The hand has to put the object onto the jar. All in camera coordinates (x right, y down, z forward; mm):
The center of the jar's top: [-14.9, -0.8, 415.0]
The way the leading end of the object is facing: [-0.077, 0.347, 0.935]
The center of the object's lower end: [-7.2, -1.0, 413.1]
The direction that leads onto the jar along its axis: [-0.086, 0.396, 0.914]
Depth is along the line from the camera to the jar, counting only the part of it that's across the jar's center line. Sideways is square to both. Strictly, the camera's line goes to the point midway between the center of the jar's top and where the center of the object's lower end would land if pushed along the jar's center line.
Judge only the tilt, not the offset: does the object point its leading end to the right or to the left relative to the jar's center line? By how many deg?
0 degrees

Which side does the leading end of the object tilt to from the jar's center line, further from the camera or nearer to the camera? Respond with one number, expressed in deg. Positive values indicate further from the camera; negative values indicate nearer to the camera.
+3

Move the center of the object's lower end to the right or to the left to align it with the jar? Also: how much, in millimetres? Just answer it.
left, 8 mm
